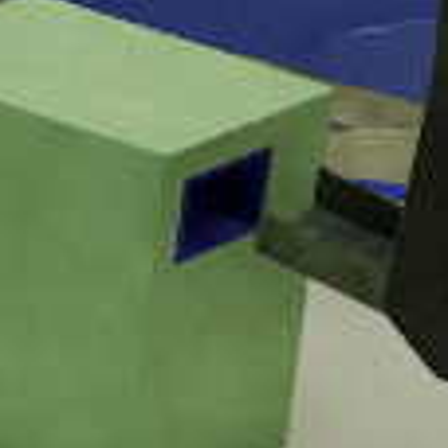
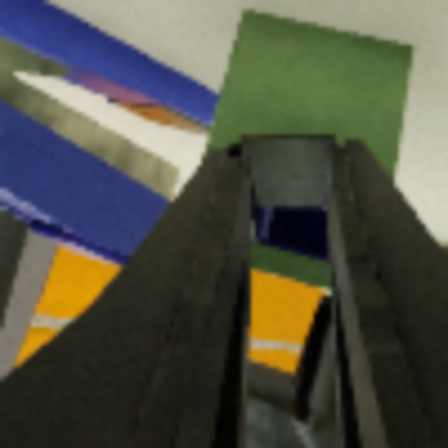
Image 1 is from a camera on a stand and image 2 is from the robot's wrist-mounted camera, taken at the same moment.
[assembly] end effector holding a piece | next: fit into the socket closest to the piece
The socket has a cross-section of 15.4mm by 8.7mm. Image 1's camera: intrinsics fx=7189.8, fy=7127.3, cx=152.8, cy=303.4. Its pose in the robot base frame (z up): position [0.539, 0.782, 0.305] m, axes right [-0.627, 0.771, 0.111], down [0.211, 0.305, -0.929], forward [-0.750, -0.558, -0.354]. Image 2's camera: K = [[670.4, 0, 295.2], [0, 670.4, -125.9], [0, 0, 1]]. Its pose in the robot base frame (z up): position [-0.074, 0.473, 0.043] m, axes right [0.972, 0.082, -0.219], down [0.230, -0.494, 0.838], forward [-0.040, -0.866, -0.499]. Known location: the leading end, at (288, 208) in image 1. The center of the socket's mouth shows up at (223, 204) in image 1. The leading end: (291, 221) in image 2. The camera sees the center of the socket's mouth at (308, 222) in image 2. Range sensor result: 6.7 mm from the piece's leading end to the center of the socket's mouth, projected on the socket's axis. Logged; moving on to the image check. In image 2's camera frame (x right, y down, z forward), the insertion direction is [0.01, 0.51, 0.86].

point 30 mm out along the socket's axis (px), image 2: (309, 207)
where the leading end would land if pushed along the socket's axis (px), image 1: (237, 191)
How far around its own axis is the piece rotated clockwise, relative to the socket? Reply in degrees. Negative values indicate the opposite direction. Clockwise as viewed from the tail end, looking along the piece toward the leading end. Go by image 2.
-13
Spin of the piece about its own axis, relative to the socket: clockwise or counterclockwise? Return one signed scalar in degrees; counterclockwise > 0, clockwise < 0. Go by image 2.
13
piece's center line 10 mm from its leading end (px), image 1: (363, 245)
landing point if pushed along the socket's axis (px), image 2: (292, 224)
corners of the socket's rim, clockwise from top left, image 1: (189, 183), (265, 153), (256, 225), (180, 257)
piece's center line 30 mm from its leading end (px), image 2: (287, 165)
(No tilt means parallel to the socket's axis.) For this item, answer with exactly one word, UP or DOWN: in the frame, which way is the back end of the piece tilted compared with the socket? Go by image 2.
UP
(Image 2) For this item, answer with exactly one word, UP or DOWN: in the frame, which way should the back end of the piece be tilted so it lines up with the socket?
DOWN
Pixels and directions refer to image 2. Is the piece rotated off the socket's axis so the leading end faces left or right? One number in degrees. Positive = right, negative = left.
0
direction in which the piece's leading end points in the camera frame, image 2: [0.01, 0.64, 0.77]
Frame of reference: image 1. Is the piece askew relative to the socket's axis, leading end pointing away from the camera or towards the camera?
towards
